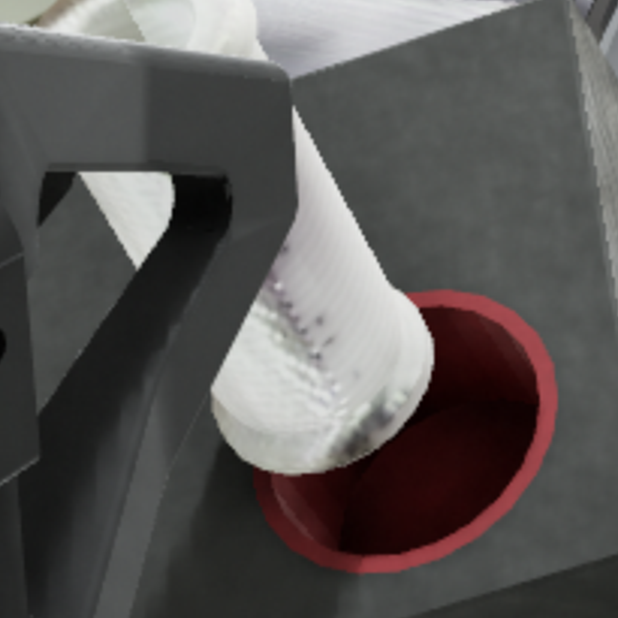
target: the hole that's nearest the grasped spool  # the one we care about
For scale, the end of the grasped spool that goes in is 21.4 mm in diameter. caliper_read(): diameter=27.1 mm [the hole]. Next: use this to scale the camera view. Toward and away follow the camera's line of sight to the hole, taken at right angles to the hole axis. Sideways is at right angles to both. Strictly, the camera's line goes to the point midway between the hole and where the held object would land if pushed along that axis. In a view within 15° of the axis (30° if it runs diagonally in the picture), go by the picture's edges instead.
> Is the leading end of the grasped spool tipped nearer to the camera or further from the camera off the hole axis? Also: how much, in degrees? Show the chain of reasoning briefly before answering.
Leading end at (329, 387)
30 mm back along its center line: (208, 183)
If it were straight, that would be at (200, 212)
The difference has a component of 20.0 px further from the camera
At about 8.2 px/mm, that's 20.0 / 8.2 = 2.4 mm
Its tail end leans asin(2.4 / 30) = 5° that way, so its leading end points nearer to the camera
So: 5° nearer
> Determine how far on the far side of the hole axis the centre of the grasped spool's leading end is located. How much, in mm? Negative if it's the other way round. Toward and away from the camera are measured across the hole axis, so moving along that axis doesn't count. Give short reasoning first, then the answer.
Leading end at (329, 387), hole at (403, 428)
Gap along the axis ≈ 3.2 mm
Pushed straight in, it lands at (342, 405)
Its miss has a component of 54.7 px further from the camera
Scale that way ≈ 8.2 px/mm
Offset = 54.7 / 8.2 = 6.7 mm
So: 6.7
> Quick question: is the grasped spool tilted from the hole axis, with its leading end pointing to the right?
No
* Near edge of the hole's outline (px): (472, 522)
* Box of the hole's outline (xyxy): [269, 305, 540, 556]
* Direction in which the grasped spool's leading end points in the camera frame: [0.32, 0.65, 0.69]
